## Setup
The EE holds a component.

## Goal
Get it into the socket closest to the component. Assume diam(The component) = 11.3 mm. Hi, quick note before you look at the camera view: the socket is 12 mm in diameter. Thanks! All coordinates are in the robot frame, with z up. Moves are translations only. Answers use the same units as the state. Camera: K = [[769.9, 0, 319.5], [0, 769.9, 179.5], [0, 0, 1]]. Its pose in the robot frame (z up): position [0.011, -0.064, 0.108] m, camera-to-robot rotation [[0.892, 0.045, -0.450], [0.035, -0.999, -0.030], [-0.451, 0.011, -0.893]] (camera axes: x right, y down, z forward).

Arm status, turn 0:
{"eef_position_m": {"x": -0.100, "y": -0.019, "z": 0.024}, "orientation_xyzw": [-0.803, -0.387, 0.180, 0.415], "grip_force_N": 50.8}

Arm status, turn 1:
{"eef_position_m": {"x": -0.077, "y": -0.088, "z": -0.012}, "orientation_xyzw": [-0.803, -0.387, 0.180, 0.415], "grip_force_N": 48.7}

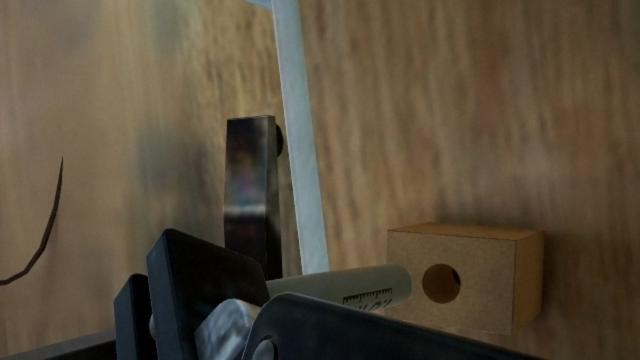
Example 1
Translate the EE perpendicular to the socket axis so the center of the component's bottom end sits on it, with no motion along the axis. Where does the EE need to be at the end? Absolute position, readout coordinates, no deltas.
{"x": -0.073, "y": -0.091, "z": -0.012}

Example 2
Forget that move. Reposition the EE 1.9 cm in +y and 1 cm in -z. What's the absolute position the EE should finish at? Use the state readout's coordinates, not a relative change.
{"x": -0.077, "y": -0.069, "z": -0.022}
